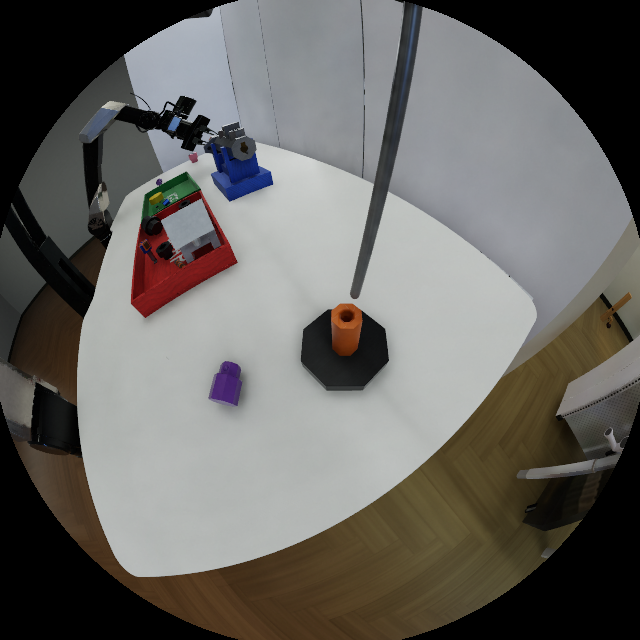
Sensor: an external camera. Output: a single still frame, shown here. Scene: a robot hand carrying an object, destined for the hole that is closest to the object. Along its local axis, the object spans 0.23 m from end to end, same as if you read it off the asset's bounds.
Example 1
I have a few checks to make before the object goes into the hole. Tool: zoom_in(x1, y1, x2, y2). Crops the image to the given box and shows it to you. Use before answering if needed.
zoom_in(300, 250, 400, 350)
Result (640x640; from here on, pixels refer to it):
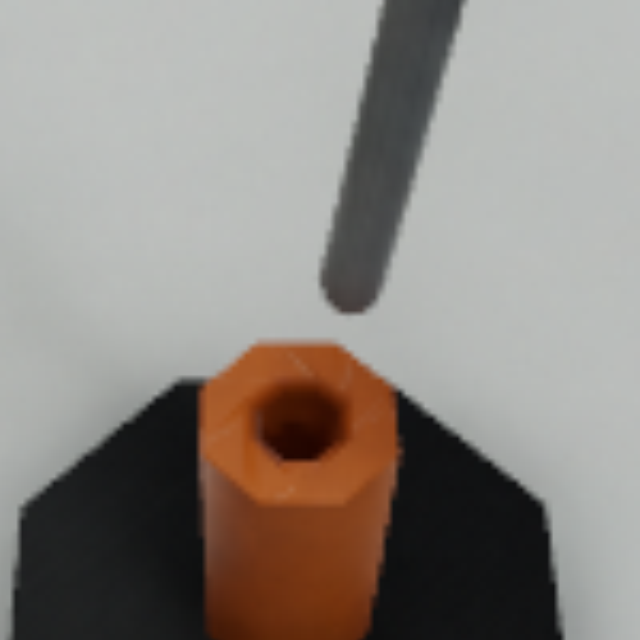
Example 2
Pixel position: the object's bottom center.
(347, 298)
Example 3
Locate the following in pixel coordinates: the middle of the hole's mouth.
(299, 419)
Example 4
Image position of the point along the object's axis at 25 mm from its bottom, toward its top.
(396, 109)
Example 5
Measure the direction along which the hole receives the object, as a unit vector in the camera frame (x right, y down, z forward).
[0.06, 0.54, 0.84]
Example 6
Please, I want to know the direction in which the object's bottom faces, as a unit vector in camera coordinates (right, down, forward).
[-0.06, 0.56, 0.82]
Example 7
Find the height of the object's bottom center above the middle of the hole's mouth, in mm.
11.8 mm
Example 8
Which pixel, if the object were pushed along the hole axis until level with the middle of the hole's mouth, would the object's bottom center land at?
(340, 369)
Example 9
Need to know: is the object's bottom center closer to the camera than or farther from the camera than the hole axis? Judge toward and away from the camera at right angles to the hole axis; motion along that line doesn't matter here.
farther
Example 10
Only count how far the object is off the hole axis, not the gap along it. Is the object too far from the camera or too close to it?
Too far from the camera, by 6.6 mm.
